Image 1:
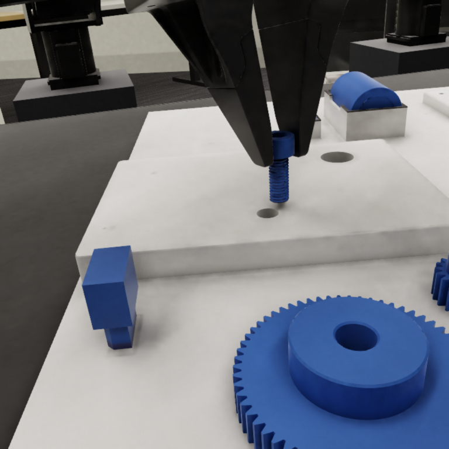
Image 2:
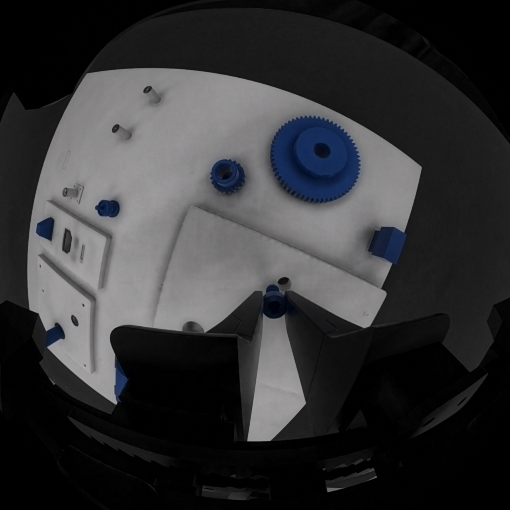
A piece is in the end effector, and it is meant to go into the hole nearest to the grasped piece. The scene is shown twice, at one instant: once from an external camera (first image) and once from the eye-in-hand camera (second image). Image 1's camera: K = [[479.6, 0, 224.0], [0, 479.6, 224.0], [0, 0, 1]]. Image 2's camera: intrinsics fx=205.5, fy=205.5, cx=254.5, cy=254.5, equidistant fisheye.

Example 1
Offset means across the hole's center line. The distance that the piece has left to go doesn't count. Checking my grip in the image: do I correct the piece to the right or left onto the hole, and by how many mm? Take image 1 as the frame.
Left, 5.0 mm
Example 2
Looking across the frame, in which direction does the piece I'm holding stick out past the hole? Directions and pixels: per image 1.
To the right.
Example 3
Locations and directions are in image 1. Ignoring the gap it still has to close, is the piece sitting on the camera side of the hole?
No
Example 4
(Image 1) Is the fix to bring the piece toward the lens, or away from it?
Toward the lens, 6.7 mm.
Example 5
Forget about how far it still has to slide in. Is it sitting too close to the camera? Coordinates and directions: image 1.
No
